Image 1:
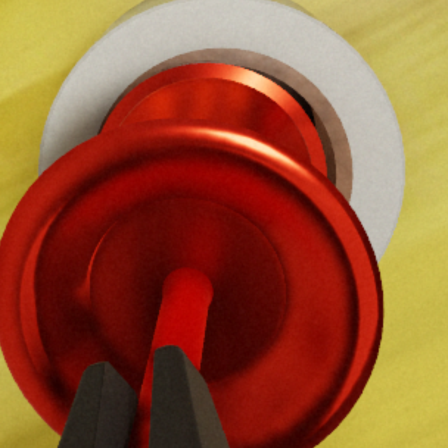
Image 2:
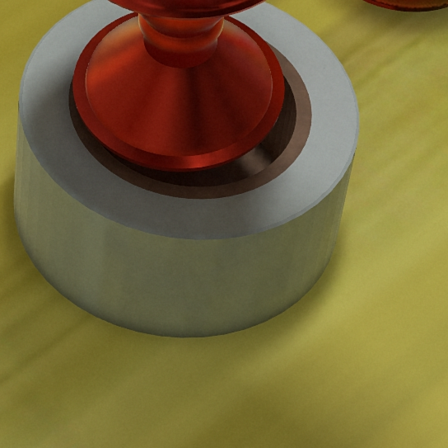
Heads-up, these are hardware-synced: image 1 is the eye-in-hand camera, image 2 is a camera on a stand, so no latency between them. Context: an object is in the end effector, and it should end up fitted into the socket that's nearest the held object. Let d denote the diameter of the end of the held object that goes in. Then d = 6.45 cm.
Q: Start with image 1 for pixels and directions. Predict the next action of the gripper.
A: Swing the object's tail end 4° right, pivoting on its leading end. Shift the object 3.5 mm right and 2.7 mm farther from the camera. Then push it straight in.
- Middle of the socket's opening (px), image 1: x=221, y=177
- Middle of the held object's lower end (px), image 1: x=209, y=175
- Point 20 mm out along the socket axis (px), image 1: x=223, y=201
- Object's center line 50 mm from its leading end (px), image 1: x=194, y=251
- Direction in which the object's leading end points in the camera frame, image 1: [0.08, -0.14, 0.99]
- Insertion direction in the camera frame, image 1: [0.00, -0.12, 0.99]
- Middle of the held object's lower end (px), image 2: x=179, y=88
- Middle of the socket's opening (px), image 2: x=191, y=104
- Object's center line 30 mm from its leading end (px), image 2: x=180, y=24
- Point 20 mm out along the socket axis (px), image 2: x=196, y=60
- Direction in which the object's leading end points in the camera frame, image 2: [-0.09, 0.58, 0.81]
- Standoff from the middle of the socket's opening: 5.6 mm
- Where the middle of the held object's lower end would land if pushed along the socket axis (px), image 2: x=177, y=101
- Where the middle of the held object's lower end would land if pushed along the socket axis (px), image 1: x=208, y=168
